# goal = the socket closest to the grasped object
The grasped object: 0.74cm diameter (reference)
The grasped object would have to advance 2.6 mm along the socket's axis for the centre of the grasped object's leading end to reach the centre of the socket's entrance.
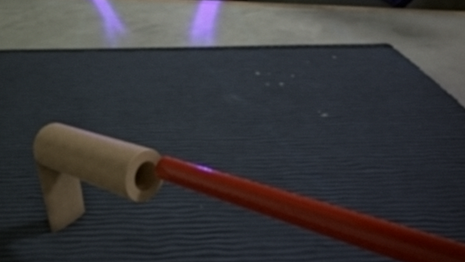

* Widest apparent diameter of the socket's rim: 31 px
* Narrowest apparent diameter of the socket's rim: 21 px
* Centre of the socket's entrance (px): (146, 176)
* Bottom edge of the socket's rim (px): (141, 190)
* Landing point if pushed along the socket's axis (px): (157, 166)
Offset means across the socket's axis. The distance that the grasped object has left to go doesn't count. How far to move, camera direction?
3.5 mm toward the camera.
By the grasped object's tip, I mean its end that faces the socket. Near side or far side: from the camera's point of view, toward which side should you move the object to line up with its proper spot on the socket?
Near side
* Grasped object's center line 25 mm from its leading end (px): (228, 188)
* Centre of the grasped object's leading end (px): (163, 168)
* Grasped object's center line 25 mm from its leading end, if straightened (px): (228, 188)
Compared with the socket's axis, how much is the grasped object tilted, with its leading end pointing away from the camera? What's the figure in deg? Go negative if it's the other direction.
0
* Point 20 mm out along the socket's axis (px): (195, 192)
